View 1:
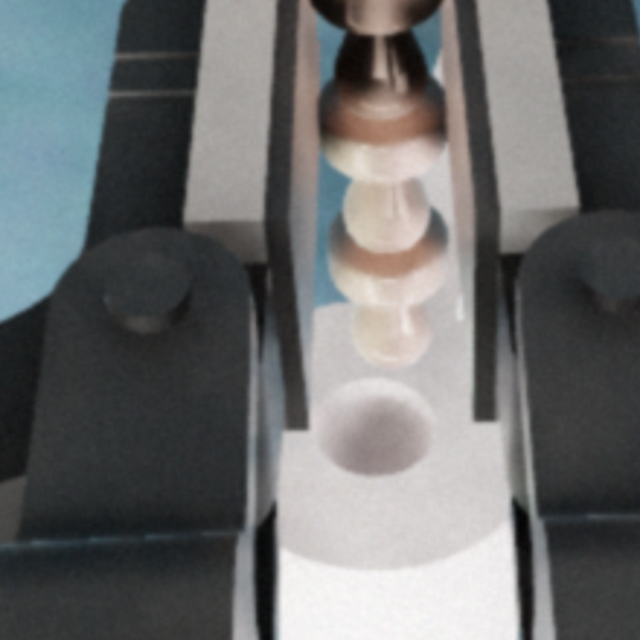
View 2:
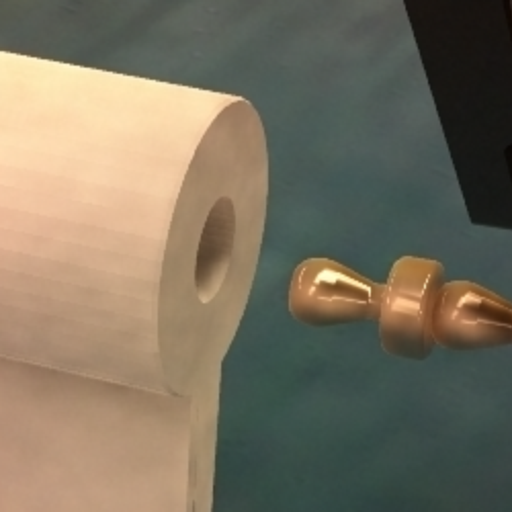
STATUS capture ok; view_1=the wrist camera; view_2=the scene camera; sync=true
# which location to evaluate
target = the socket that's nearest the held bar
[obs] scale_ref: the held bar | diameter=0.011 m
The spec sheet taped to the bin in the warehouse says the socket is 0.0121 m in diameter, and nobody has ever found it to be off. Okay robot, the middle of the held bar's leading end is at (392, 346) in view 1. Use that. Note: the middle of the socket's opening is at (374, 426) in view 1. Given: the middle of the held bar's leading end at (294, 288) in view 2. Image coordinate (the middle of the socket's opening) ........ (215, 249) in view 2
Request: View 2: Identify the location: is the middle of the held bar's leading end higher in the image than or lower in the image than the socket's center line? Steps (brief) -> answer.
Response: Leading end at (294, 288), socket at (215, 249)
Gap along the axis ≈ 9.8 mm
Pushed straight in, it lands at (211, 270)
Its miss has a component of 22.0 px down in the image
Scale that way ≈ 8.97 px/mm
Offset = 22.0 / 8.97 = 2.5 mm
=> Lower

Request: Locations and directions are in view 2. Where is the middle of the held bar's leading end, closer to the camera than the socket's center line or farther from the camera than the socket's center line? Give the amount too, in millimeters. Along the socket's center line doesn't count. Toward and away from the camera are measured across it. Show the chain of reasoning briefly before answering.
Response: View 2: leading end at (294, 288), socket at (215, 249)
View 1: leading end at (392, 346), socket at (374, 426)
Let g be the gap along the axis, d the offset away from view 2's camera, and s the offset downward in view 2
s ≈ 2.5 mm
In view 2 it looks 9.4 mm out along the axis: 0.95 g + 0.31 d = 9.4
In view 1 it looks 1.4 mm across the axis (right is positive): -0.79 d + 0.61 s = 1.4
Solving: g = 9.8 mm, d = 0.2 mm
=> Farther, 0.2 mm

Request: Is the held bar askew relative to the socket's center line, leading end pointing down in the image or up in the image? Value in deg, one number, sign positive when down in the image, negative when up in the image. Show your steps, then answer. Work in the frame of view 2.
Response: Leading end at (294, 288)
20 mm back along its center line: (471, 318)
If it were straight, that would be at (468, 325)
The difference has a component of 8.2 px up in the image
At about 9.27 px/mm, that's 8.2 / 9.27 = 0.9 mm
Its rear end leans asin(0.9 / 20) = 3° that way, so its leading end points down in the image
=> 3

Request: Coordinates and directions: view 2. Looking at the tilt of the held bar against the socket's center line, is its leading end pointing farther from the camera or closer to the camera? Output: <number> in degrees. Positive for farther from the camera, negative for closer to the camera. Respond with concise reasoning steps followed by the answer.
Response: If it were straight, the held bar would be seen about 74° from end-on
It's seen about 76° from end-on
Its rear end leans 76 - 74 = 2° farther from the camera, so its leading end points closer to the camera
=> -2
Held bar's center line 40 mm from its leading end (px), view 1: (378, 25)
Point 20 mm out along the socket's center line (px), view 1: (379, 290)
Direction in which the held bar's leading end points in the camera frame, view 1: [0.00, 0.70, 0.71]
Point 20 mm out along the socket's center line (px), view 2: (386, 285)
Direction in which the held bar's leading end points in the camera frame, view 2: [-0.95, -0.17, 0.26]
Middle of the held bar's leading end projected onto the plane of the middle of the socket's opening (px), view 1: (389, 410)

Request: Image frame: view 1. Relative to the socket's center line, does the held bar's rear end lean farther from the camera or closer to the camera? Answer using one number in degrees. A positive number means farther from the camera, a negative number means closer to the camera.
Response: -1
